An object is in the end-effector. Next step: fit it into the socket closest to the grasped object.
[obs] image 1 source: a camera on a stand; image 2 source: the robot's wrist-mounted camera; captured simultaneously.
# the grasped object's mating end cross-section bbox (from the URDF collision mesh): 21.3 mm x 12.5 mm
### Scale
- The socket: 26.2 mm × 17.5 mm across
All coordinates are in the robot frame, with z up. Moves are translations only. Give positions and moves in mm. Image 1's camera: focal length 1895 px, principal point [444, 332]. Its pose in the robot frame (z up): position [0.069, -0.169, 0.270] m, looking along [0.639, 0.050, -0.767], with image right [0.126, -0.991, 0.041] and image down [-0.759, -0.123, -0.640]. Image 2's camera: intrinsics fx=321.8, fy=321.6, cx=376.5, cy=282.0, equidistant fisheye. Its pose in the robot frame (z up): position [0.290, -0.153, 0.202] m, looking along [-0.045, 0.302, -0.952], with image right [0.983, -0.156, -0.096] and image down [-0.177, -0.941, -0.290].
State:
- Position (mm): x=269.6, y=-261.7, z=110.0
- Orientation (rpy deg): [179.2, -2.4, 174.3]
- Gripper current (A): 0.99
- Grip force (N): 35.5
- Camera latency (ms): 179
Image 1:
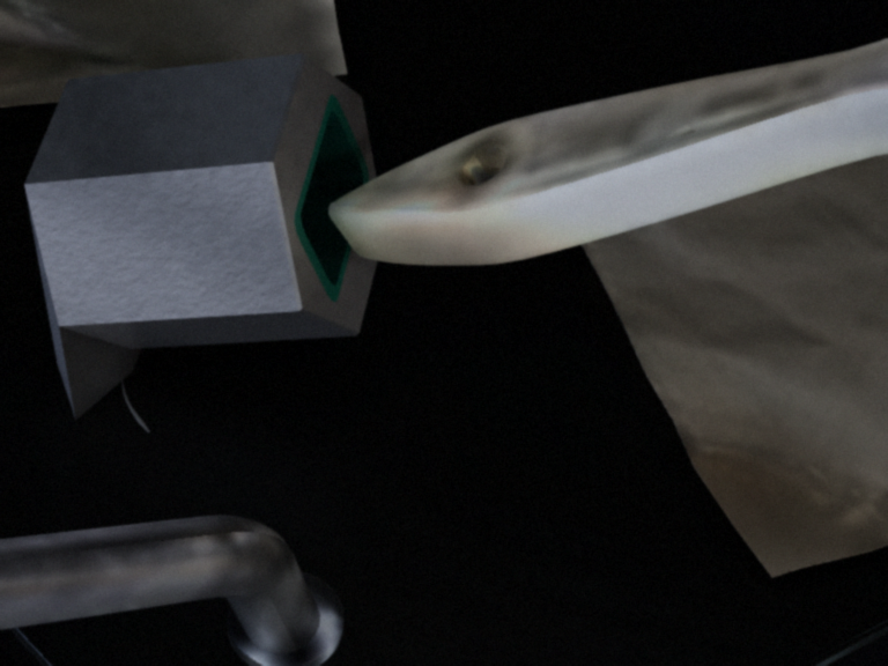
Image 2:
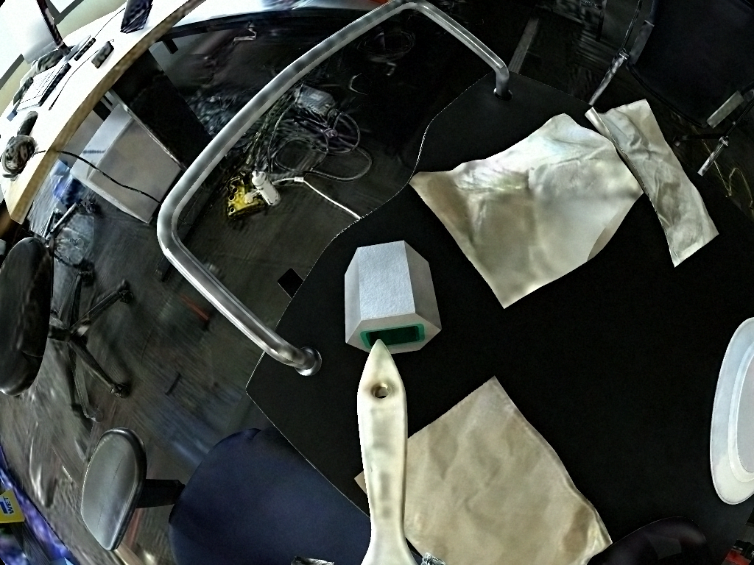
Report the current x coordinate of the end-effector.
269.6 mm
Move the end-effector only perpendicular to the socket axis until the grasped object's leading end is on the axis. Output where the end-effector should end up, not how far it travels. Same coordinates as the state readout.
x=276.8, y=-261.7, z=111.0
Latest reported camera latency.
179 ms
